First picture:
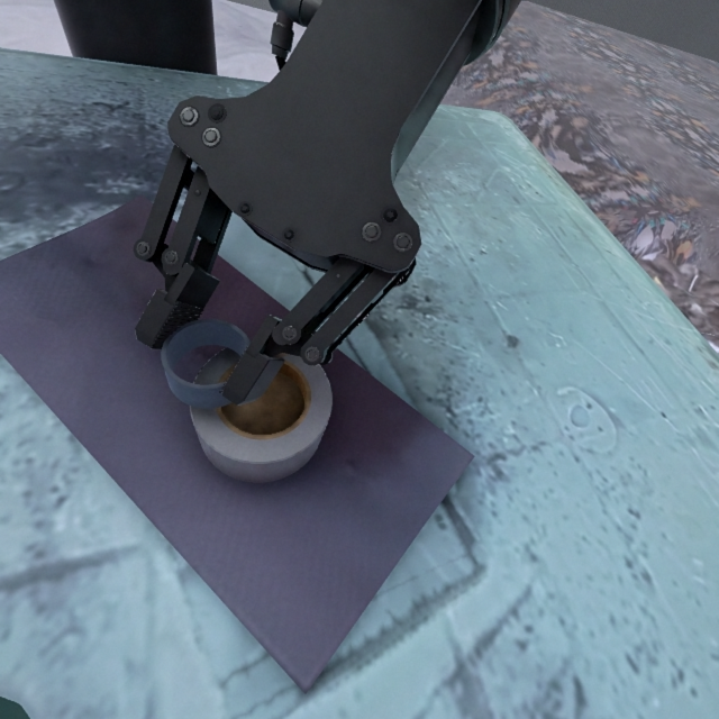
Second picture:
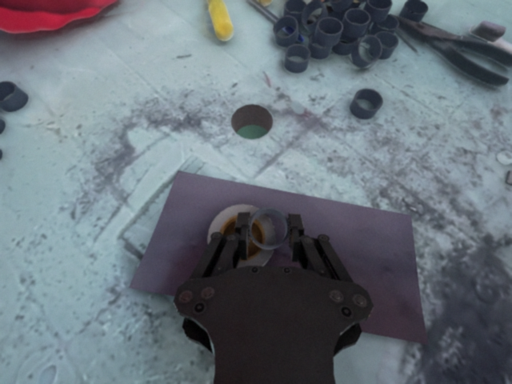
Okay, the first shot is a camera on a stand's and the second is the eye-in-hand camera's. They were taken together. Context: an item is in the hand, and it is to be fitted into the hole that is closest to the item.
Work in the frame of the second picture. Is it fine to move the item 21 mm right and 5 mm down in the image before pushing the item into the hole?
No. That move goes the wrong way. Swing the item's back end 2.1 degrees up in the image, pivoting on its leading end. Shift the item 21 mm left and 5 mm down in the image. Then push it straight in.
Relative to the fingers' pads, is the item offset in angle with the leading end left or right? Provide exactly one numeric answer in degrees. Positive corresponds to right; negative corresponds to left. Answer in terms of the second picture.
0.1
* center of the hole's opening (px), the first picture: (264, 394)
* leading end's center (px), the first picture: (211, 373)
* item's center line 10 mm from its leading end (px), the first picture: (209, 358)
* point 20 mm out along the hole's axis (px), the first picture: (265, 368)
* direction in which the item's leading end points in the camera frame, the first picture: [-0.26, 0.55, 0.80]
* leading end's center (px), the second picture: (268, 230)
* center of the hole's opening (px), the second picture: (241, 237)
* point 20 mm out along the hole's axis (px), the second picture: (240, 232)
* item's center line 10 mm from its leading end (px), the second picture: (268, 227)
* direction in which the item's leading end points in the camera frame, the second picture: [0.01, 0.31, 0.95]
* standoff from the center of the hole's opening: 3 mm
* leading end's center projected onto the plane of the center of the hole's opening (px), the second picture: (268, 230)
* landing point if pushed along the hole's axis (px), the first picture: (212, 377)
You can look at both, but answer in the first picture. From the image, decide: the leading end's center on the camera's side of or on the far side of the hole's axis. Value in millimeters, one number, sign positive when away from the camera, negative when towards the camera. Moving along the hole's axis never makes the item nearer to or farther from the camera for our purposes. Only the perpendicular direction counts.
10
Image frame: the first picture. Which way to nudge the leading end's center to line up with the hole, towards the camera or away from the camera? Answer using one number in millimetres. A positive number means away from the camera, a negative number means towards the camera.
-10
